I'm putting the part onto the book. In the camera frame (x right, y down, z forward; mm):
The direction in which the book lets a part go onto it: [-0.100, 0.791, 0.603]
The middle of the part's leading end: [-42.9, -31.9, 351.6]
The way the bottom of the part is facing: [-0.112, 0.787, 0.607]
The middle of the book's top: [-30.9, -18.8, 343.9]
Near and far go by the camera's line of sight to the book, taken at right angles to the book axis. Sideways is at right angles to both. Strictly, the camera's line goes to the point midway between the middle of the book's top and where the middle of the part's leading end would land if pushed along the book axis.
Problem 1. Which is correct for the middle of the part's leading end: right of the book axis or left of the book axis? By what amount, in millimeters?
Left, 12 mm

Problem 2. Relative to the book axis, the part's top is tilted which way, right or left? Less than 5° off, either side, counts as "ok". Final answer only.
ok

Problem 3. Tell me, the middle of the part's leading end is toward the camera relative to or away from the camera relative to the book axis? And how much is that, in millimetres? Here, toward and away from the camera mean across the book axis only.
Away, 15 mm

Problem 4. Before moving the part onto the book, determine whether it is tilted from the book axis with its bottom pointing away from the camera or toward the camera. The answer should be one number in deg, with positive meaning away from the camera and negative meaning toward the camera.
0.4
